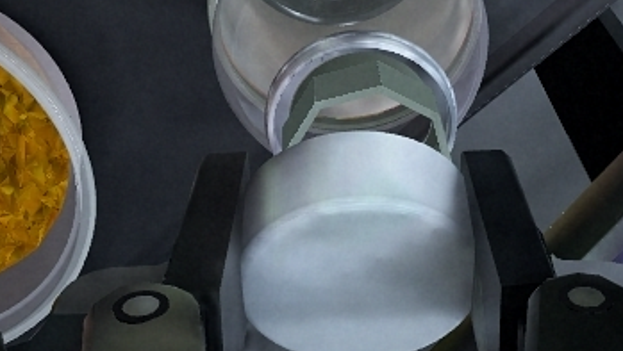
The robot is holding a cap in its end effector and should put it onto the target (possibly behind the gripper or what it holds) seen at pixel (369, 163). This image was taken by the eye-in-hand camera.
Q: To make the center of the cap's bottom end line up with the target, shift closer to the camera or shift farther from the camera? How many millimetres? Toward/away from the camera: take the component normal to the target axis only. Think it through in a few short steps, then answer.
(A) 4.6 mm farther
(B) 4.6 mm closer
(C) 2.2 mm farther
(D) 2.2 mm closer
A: Leading end at (355, 216), target at (369, 163)
Gap along the axis ≈ 23.0 mm
Pushed straight on, it lands at (347, 141)
Its miss has a component of 23.9 px closer to the camera
Scale that way ≈ 5.23 px/mm
Offset = 23.9 / 5.23 = 4.6 mm
=> A
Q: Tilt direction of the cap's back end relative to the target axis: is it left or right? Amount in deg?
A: 2° left
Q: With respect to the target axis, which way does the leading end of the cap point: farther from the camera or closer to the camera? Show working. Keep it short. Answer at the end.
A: If it were straight, the cap would be seen about 33° from end-on
It's seen about 48° from end-on
Its back end leans 48 - 33 = 15° farther from the camera, so its leading end points closer to the camera
=> closer
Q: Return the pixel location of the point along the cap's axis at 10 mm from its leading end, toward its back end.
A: (359, 270)
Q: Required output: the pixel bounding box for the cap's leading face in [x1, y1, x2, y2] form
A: [237, 130, 472, 291]
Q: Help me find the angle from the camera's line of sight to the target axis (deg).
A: 30
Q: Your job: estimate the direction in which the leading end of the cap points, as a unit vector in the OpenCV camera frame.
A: [-0.05, -0.63, 0.77]
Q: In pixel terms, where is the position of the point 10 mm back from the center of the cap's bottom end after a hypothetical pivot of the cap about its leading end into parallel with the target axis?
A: (359, 256)
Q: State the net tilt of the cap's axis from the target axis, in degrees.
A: 15
